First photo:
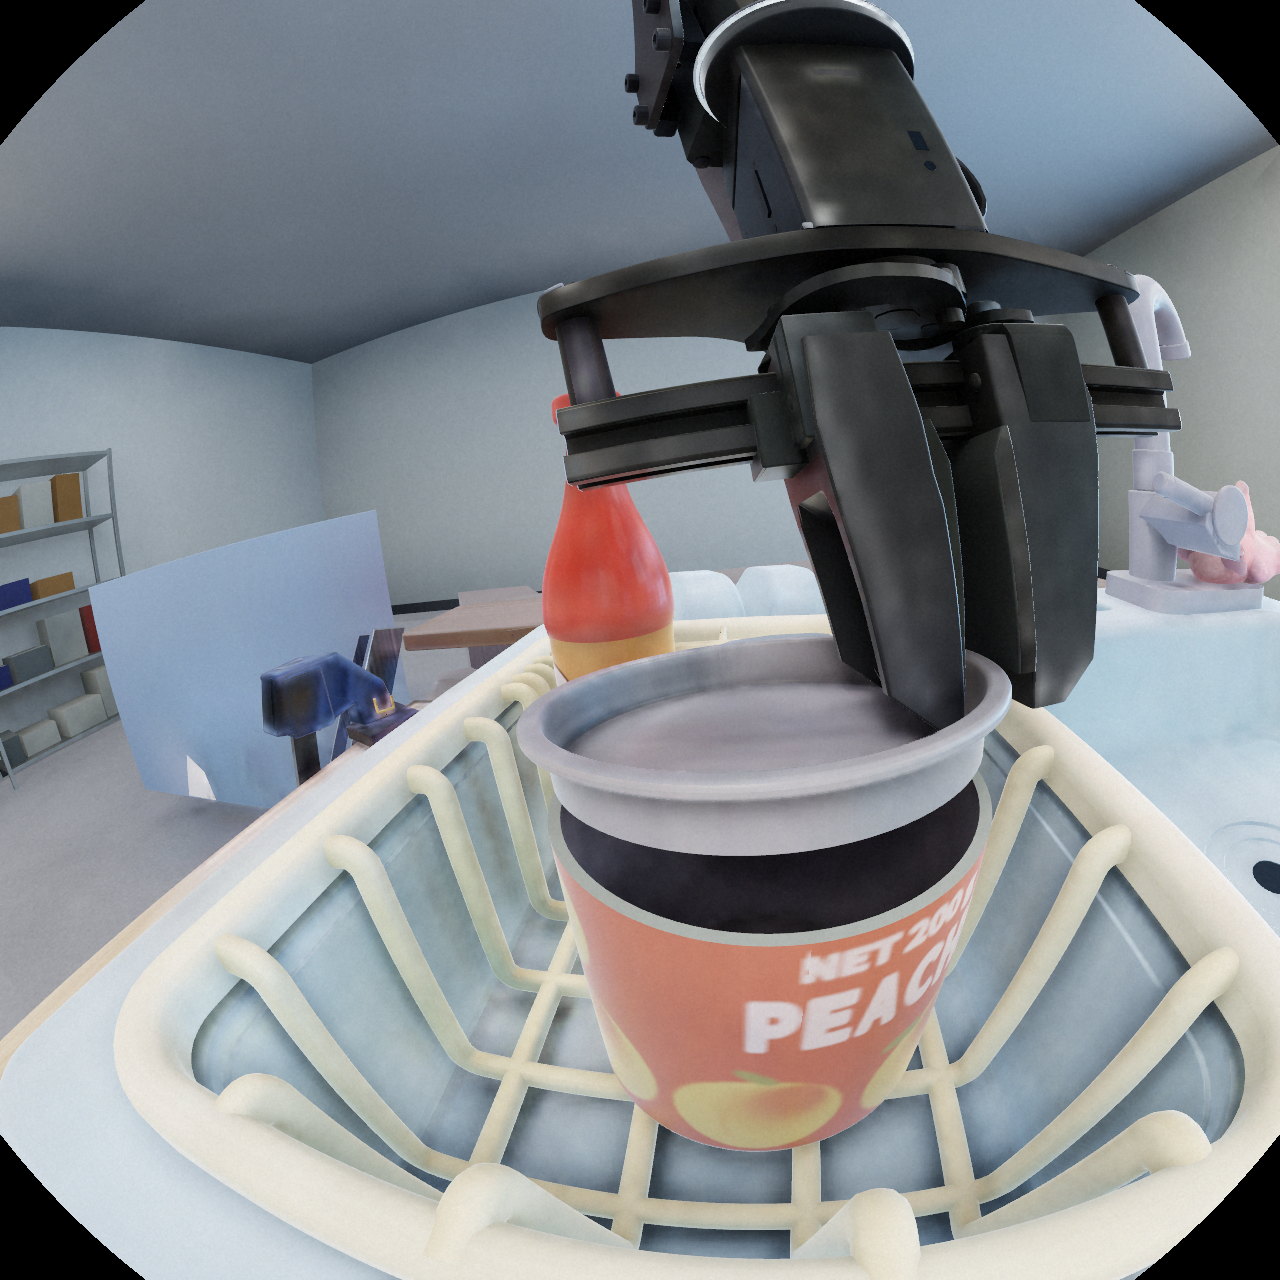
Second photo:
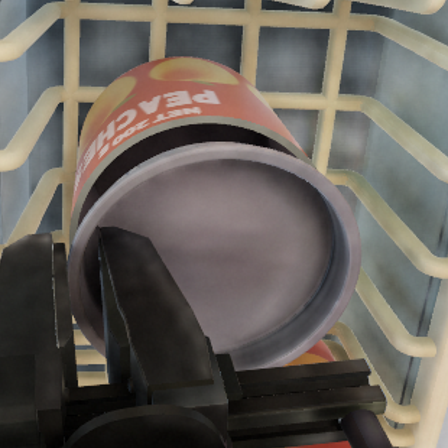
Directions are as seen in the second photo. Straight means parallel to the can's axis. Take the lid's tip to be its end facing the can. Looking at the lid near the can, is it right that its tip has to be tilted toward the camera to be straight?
No
